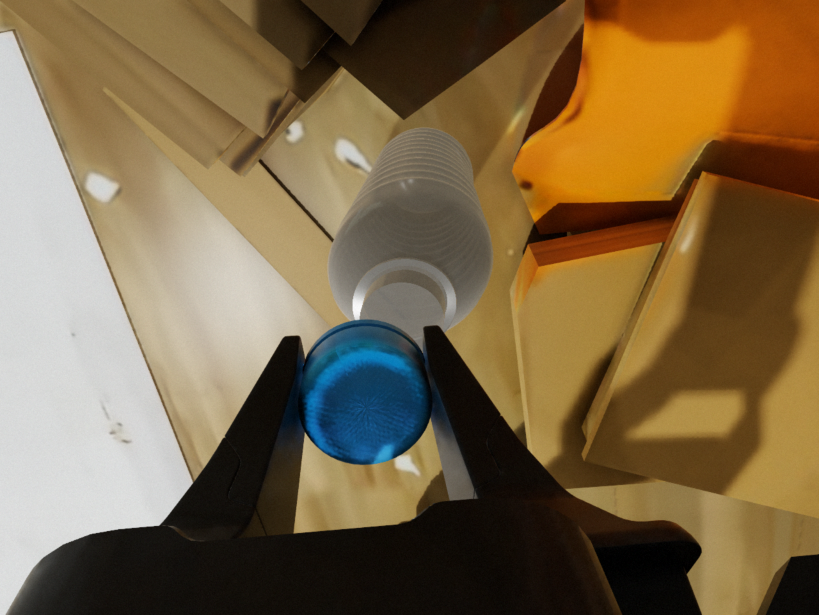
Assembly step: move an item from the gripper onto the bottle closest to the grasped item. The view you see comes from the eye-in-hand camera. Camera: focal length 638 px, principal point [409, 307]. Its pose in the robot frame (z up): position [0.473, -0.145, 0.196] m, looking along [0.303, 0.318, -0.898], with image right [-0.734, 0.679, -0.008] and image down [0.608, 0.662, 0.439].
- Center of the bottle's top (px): [401, 320]
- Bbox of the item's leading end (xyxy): [301, 319, 428, 435]
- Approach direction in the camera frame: [0.01, -0.44, 0.90]
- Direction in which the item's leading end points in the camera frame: [-0.08, -0.29, 0.95]
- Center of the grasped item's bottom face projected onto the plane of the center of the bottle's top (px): [374, 311]
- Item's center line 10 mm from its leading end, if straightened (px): [362, 402]

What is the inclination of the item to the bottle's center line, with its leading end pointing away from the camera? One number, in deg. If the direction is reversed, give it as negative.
9

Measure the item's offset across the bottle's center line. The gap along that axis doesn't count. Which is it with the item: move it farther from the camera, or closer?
Move it farther from the camera, 2.6 mm.

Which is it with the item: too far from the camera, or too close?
Too close to the camera, 2.6 mm.

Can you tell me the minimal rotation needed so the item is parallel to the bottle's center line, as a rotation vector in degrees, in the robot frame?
[-3, 10, 0]

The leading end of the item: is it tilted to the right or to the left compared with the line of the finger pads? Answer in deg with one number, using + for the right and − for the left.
-1

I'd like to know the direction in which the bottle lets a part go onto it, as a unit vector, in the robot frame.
[0.00, 0.00, -1.00]

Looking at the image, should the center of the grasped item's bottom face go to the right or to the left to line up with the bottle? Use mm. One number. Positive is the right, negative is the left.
8.7

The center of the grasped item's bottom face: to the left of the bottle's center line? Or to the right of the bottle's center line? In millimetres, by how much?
8.7 mm left

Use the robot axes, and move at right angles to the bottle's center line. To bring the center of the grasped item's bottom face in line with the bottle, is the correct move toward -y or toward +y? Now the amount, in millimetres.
8.2 mm +y

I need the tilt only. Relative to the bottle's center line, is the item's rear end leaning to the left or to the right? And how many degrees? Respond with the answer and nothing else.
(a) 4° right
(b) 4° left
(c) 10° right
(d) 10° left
a
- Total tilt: 10°
